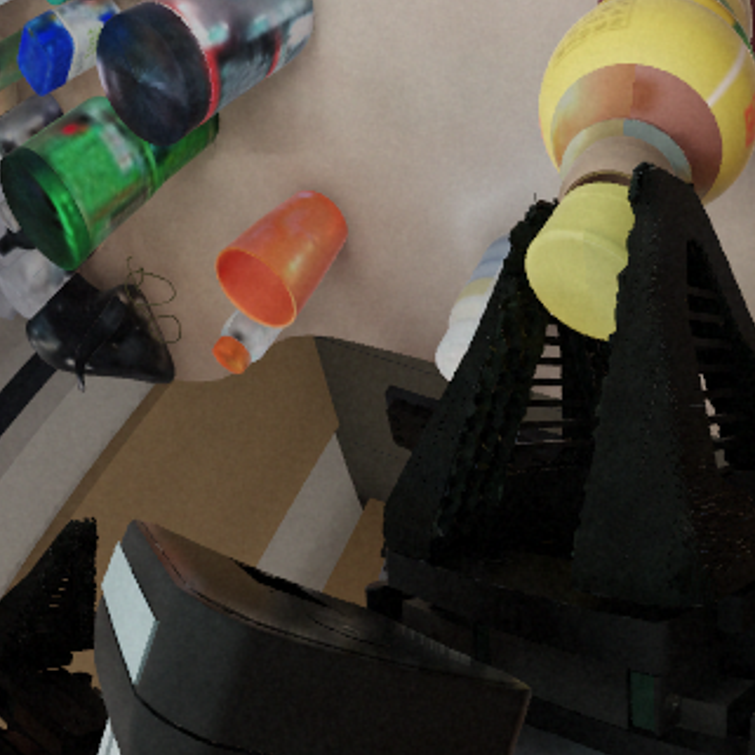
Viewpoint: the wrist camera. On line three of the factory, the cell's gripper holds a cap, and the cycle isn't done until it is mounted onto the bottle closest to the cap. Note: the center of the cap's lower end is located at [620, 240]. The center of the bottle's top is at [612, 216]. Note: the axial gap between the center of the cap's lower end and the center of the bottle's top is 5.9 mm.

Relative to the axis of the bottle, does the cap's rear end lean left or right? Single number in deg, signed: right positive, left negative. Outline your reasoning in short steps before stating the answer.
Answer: Leading end at [620, 240]
10 mm back along its center line: [601, 270]
If it were straight, that would be at [611, 268]
The difference has a component of 9.1 px left
At about 4.88 px/mm, that's 9.1 / 4.88 = 1.9 mm
Its rear end leans asin(1.9 / 10) = 11° that way, so its leading end points right
=> -11
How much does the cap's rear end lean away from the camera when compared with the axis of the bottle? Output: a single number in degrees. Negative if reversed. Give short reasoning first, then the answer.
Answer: Leading end at [620, 240]
10 mm back along its center line: [601, 270]
If it were straight, that would be at [611, 268]
The difference has a component of 5.5 px away from the camera
At about 3.73 px/mm, that's 5.5 / 3.73 = 1.5 mm
Its rear end leans asin(1.5 / 10) = 9° that way, so its leading end points toward the camera
=> 9
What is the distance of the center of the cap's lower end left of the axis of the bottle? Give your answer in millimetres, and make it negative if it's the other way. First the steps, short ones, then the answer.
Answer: Leading end at [620, 240], bottle at [612, 216]
Gap along the axis ≈ 5.9 mm
Pushed straight on, it lands at [625, 225]
Its miss has a component of 14.6 px right
Scale that way ≈ 4.47 px/mm
Offset = 14.6 / 4.47 = 3.3 mm
=> -3.3
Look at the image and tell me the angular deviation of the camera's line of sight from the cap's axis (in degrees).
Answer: 47°
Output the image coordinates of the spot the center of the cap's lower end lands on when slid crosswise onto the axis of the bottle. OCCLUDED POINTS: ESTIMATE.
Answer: [607, 231]
